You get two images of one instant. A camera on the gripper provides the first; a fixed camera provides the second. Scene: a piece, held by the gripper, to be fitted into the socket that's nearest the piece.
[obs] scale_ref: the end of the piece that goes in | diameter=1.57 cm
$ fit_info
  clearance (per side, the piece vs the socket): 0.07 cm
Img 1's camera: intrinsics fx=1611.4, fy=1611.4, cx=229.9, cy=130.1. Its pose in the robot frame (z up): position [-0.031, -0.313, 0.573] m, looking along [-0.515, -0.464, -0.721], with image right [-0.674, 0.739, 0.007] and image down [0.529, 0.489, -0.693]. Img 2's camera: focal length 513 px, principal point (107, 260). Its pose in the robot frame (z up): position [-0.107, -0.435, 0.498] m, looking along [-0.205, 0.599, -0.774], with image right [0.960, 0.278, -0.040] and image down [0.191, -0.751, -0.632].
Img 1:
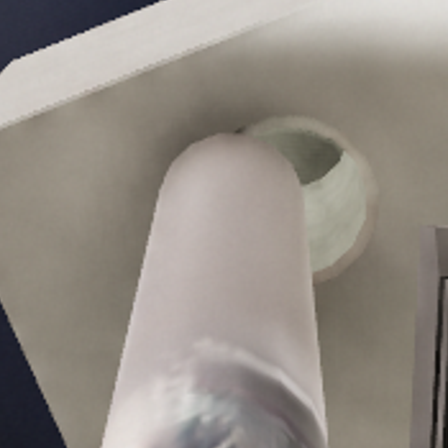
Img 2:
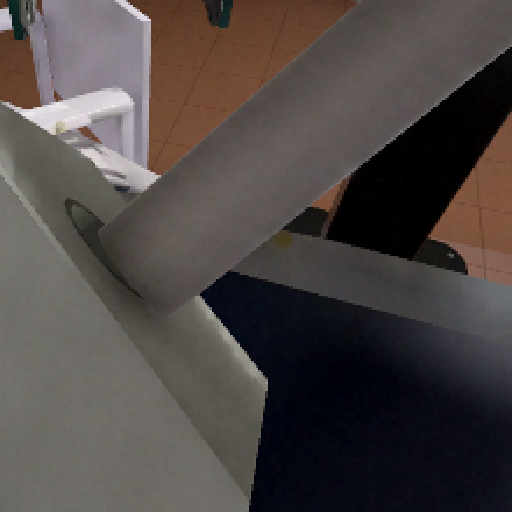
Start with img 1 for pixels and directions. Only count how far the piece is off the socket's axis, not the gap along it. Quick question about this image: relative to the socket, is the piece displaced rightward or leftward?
It's displaced leftward.
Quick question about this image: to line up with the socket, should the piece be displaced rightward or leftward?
It should be displaced rightward.
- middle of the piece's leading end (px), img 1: (231, 203)
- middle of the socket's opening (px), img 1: (288, 202)
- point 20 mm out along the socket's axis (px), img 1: (290, 256)
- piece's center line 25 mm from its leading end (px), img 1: (227, 275)
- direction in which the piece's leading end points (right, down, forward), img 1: [0.02, -0.23, 0.97]
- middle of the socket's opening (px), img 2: (110, 248)
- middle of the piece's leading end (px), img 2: (135, 272)
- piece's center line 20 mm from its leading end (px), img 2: (248, 178)
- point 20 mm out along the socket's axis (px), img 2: (215, 159)
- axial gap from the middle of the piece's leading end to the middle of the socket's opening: 1.4 mm
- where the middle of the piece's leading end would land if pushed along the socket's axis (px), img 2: (128, 278)
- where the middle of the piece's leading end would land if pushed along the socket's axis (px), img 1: (231, 200)
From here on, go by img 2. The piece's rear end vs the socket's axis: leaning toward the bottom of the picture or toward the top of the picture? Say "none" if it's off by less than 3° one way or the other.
none
